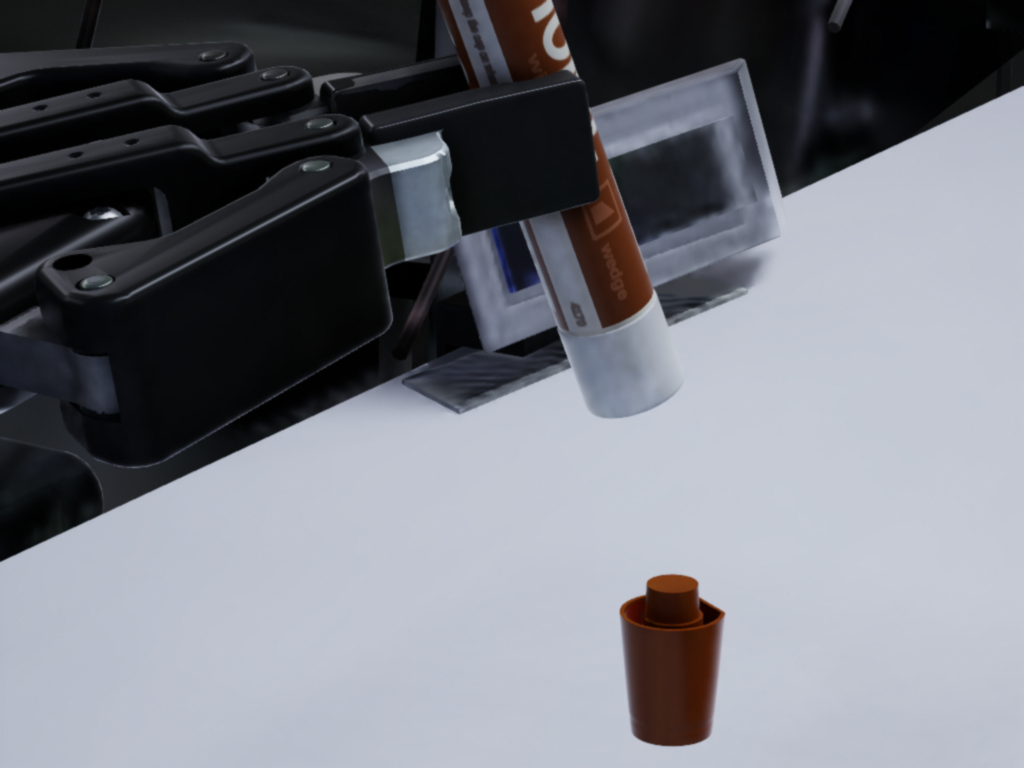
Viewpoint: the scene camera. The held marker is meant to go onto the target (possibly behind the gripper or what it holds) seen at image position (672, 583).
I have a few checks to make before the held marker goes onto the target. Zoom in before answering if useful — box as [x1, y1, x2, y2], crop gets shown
[280, 90, 870, 680]
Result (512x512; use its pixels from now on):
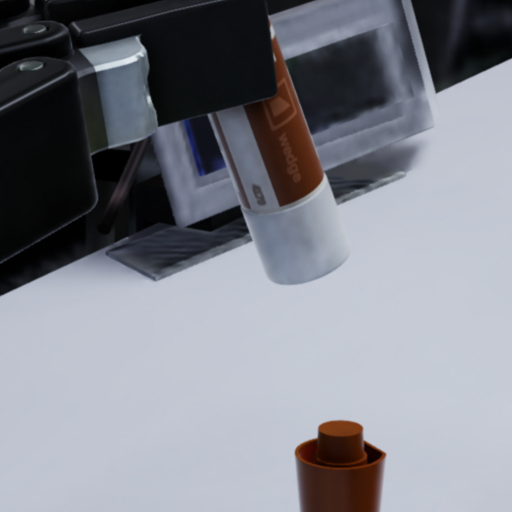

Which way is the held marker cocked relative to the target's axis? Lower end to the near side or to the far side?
far side

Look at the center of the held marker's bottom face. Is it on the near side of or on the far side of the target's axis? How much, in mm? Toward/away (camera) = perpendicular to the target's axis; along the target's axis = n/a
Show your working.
Lower end at (308, 261), target at (340, 428)
Gap along the axis ≈ 37.6 mm
Pushed straight on, it lands at (308, 439)
Its miss has a component of 11.2 px to the near side
Scale that way ≈ 1.77 px/mm
Offset = 11.2 / 1.77 = 6.3 mm
Answer: near side, 6.3 mm

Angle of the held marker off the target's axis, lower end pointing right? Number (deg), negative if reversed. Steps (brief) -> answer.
Lower end at (308, 261)
30 mm back along its center line: (261, 130)
If it were straight, that would be at (308, 113)
The difference has a component of 47.0 px left
At about 5.17 px/mm, that's 47.0 / 5.17 = 9.1 mm
Its top leans asin(9.1 / 30) = 18° that way, so its lower end points right
Answer: 18
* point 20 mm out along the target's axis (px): (341, 334)
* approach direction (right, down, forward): [0.01, 0.95, 0.30]
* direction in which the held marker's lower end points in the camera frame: [0.32, 0.84, 0.44]
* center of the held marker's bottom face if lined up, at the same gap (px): (341, 251)
